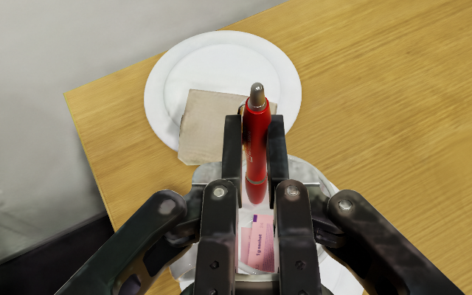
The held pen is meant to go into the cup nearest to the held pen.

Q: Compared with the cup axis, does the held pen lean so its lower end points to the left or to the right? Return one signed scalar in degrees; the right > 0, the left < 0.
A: 1
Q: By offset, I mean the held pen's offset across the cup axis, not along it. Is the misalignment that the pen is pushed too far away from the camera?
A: Yes
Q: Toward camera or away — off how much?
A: 2.4 mm away from the camera.
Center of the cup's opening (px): (274, 210)
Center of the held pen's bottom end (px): (256, 204)
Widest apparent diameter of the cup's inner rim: 121 px
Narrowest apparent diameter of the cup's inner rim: 115 px
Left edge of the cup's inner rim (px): (215, 203)
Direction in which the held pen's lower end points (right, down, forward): [0.04, 0.46, 0.89]
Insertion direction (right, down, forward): [0.03, 0.45, 0.89]
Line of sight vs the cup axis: 18 degrees
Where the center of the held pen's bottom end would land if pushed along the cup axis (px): (256, 204)
